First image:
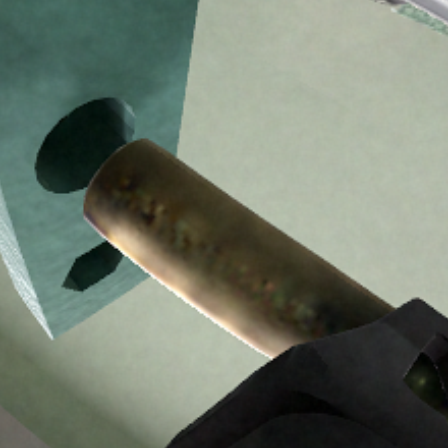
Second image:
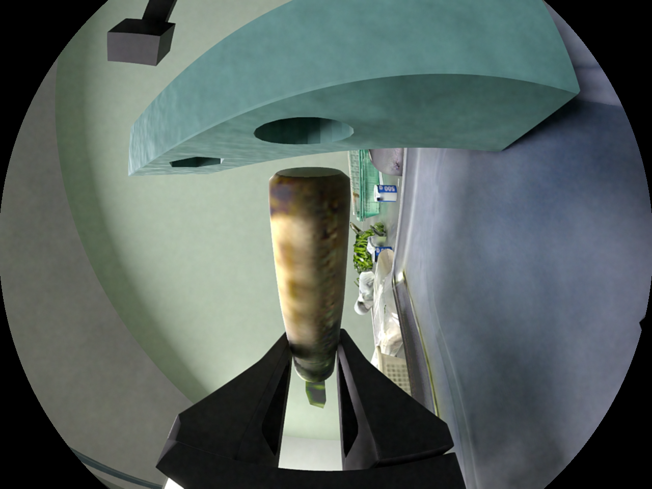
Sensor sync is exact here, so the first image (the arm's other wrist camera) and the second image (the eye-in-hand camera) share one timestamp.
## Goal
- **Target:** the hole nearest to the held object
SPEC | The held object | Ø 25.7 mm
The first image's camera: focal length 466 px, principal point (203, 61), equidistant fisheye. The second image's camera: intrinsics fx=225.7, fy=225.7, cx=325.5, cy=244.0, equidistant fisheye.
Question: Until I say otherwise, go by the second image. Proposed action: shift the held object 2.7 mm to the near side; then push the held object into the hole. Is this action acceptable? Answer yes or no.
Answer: No. That move goes the wrong way. Swing the held object's tail end 15 deg to the near side, pivoting on its leading end. Move the held object 2.7 mm to the far side. Then push it straight in.

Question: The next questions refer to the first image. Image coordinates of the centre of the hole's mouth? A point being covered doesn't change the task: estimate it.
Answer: (87, 148)

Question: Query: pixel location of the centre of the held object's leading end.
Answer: (111, 174)

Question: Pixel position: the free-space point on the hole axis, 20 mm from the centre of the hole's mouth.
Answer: (134, 197)

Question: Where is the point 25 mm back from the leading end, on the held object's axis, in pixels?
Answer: (194, 238)

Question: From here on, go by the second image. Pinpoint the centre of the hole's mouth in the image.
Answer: (303, 133)

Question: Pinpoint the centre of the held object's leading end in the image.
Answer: (309, 171)

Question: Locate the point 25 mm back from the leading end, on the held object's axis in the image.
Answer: (310, 244)

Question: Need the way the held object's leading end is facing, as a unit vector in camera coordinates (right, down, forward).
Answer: [0.01, -0.89, -0.46]

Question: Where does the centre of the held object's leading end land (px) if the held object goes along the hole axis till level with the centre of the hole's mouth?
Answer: (308, 131)

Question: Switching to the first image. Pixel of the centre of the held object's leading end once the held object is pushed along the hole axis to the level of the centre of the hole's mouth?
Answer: (82, 143)

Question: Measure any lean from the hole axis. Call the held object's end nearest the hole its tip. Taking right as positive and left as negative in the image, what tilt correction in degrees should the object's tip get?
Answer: 8°

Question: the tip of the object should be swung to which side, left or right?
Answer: right
